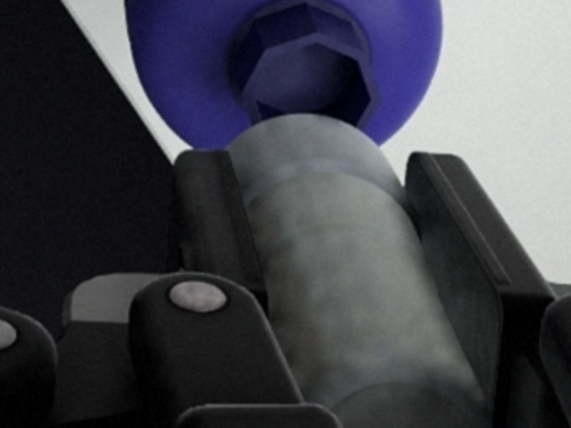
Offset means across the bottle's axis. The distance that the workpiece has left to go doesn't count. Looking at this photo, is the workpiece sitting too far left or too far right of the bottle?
It's sitting too far left.

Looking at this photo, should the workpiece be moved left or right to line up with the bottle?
It should be moved right.

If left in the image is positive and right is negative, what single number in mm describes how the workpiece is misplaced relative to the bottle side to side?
+6 mm

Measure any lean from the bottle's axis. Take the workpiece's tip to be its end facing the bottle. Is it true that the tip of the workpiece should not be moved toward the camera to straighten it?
No

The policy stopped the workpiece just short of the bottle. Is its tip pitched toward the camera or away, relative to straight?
Its tip is pitched away from the camera.

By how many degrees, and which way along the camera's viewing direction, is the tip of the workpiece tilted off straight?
6° away from the camera

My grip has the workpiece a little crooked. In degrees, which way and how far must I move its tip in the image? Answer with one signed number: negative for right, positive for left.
-2°

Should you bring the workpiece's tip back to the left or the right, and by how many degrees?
The right, 2°

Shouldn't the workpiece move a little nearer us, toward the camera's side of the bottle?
Yes

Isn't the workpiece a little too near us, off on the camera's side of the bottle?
No

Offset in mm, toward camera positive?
-1 mm
